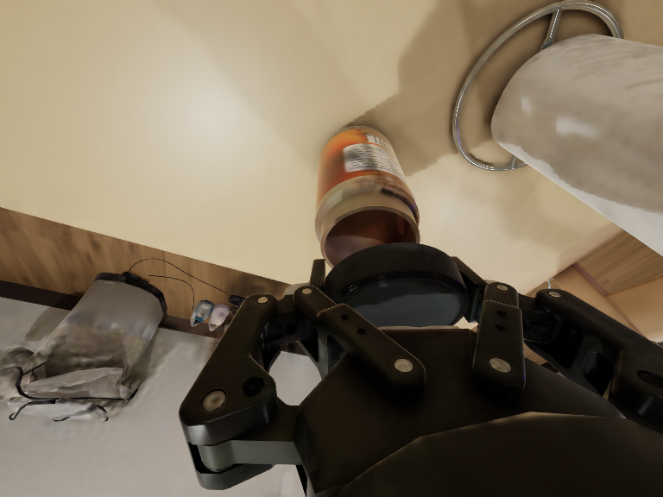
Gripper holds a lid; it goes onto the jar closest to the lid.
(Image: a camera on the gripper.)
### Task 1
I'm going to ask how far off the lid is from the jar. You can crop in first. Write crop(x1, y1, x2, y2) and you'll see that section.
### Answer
crop(250, 130, 500, 380)
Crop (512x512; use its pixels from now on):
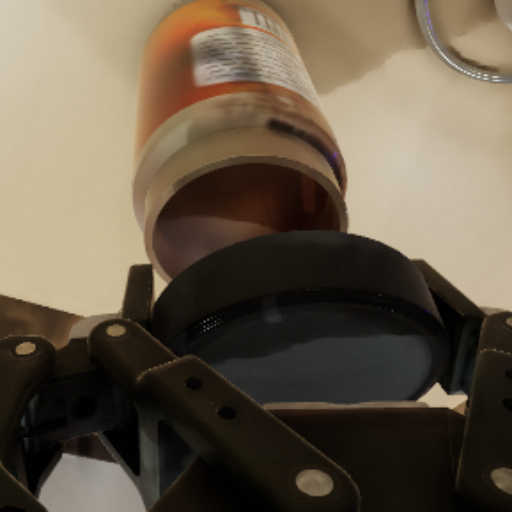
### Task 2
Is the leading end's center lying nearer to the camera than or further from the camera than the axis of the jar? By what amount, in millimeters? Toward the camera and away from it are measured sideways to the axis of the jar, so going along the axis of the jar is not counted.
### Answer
1.0 mm nearer
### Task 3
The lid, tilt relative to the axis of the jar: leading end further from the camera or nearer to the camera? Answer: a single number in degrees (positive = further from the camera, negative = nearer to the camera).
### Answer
-3
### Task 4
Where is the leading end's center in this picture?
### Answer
[284, 325]
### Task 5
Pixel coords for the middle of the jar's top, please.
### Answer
[245, 239]
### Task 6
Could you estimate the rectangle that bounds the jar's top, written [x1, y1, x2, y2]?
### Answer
[145, 154, 349, 305]
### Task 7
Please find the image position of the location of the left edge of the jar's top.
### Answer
[146, 258]
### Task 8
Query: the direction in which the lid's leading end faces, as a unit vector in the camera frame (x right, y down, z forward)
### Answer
[-0.02, -0.72, 0.69]
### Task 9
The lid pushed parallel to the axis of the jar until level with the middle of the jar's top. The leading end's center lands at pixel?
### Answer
[265, 233]
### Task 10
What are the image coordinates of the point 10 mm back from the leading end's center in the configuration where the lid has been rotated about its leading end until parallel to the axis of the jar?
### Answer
[291, 355]
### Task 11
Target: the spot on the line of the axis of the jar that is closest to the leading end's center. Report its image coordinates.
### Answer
[260, 331]
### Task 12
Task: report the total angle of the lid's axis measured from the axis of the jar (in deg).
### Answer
3
